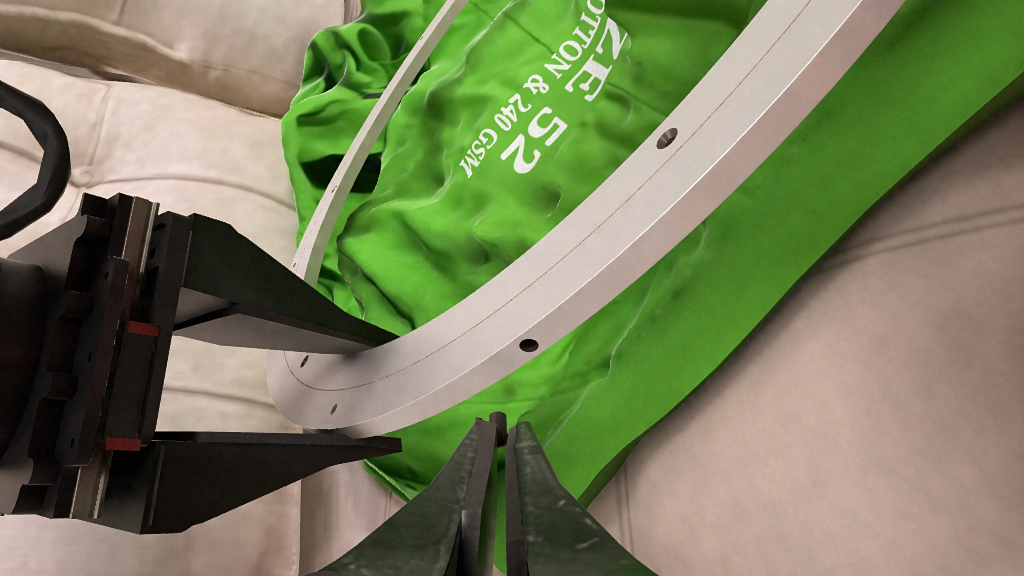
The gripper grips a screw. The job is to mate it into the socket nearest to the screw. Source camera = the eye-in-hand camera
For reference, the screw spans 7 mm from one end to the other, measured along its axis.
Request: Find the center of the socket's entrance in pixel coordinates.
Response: (529, 345)
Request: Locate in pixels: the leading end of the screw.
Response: (497, 417)
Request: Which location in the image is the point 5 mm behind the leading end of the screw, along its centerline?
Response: (498, 434)
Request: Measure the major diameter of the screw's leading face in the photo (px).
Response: 18 px
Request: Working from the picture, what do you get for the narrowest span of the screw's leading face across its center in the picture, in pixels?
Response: 11 px
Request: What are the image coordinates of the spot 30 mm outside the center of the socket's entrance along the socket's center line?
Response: (528, 459)
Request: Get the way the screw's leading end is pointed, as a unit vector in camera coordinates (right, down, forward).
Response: [-0.04, -0.66, 0.75]
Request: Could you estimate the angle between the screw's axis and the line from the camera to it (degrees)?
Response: 53°
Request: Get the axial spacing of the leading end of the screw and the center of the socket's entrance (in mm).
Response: 9.1 mm
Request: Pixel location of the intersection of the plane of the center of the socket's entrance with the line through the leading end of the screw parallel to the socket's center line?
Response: (499, 386)
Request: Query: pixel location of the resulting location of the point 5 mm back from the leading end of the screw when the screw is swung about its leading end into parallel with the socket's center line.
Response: (496, 435)
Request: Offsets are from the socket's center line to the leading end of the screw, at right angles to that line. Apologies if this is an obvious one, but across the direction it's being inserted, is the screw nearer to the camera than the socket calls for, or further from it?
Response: further
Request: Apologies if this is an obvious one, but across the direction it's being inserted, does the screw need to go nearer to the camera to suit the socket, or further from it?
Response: nearer
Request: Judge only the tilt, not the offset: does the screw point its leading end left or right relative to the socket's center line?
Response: left
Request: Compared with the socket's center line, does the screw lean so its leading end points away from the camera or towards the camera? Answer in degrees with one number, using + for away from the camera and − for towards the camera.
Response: 1
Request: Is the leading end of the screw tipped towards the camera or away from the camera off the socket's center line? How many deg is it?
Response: away, 1°
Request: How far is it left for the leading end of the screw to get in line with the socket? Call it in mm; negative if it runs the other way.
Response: -6.7
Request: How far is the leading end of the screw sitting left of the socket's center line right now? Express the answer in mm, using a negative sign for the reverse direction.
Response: 6.7
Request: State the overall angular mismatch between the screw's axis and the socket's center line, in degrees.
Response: 4°
